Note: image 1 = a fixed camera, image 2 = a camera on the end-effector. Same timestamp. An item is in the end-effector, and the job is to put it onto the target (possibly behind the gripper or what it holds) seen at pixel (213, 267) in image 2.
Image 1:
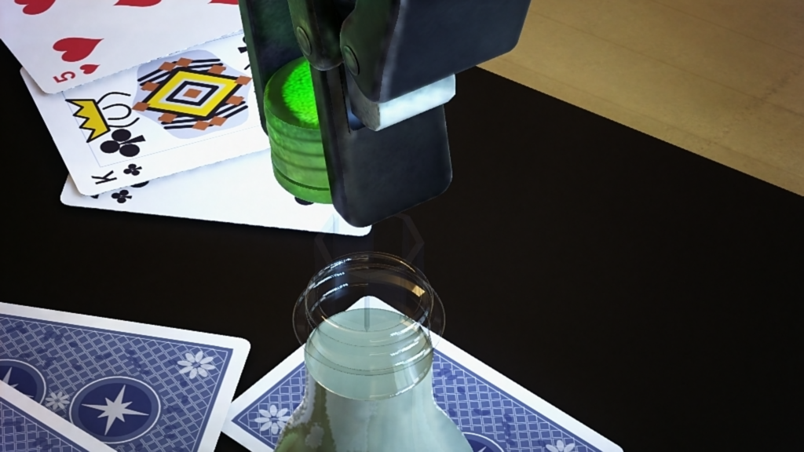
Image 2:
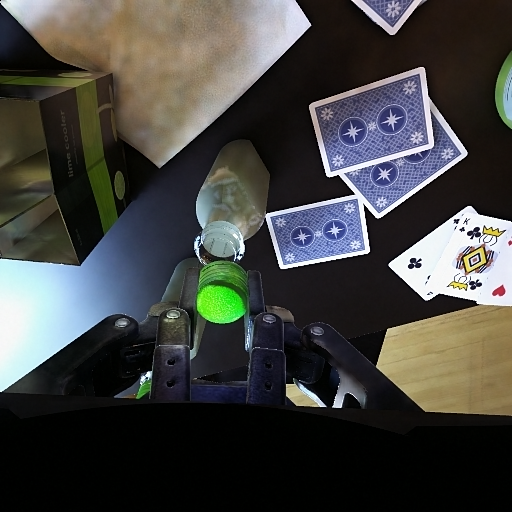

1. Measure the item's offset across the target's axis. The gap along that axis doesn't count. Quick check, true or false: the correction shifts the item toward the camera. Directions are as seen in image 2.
False
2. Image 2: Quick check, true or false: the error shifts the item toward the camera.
True
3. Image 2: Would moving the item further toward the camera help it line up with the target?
No
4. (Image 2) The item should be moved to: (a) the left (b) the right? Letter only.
a
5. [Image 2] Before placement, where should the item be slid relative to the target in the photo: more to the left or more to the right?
It should be slid more to the left.
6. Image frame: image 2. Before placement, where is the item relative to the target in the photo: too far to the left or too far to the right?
It's too far to the right.
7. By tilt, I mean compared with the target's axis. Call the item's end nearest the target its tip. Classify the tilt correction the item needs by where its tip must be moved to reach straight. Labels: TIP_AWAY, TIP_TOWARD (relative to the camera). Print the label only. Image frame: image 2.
TIP_TOWARD
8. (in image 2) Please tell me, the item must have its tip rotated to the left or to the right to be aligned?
To the right.
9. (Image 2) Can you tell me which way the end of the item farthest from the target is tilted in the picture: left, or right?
Right
